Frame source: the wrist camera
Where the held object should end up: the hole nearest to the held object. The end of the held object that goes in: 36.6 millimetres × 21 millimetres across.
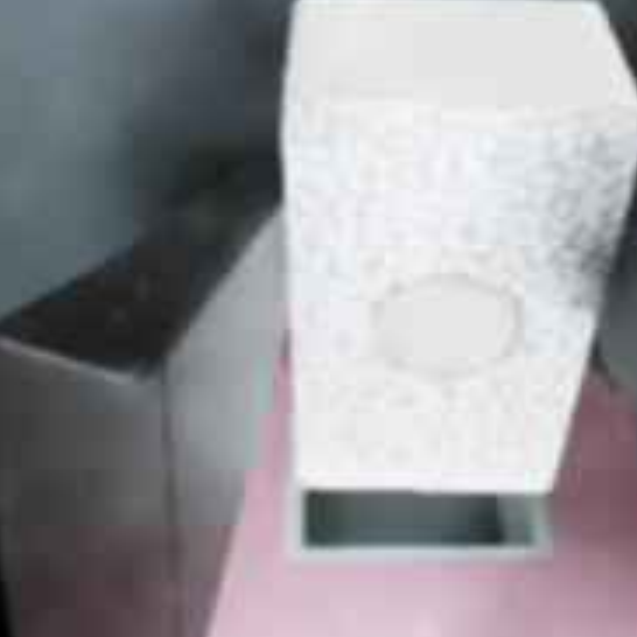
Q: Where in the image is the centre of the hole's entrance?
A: (412, 480)
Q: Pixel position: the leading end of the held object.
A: (419, 425)
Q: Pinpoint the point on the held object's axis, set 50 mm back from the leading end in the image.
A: (445, 182)
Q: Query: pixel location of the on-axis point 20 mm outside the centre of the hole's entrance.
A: (420, 410)
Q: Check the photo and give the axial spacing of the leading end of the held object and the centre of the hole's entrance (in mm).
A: 20 mm
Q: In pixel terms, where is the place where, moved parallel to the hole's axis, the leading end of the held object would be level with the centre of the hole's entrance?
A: (411, 494)
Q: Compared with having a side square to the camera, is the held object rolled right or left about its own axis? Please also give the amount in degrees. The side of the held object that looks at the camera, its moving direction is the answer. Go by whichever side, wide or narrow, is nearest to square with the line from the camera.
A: Right, 8°
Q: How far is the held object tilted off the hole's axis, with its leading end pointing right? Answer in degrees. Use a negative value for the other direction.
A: 0
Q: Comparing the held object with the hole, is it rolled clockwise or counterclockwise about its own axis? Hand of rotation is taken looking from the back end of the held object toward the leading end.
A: Clockwise
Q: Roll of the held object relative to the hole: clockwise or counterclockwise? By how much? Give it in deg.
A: Clockwise, 2°
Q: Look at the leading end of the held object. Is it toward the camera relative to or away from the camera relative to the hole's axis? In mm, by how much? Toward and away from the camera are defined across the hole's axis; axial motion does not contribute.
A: Toward, 2 mm
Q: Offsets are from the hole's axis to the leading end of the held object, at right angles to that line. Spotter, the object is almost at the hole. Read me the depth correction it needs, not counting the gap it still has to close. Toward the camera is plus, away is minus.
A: -2 mm
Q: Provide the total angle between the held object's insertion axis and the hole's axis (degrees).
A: 0°
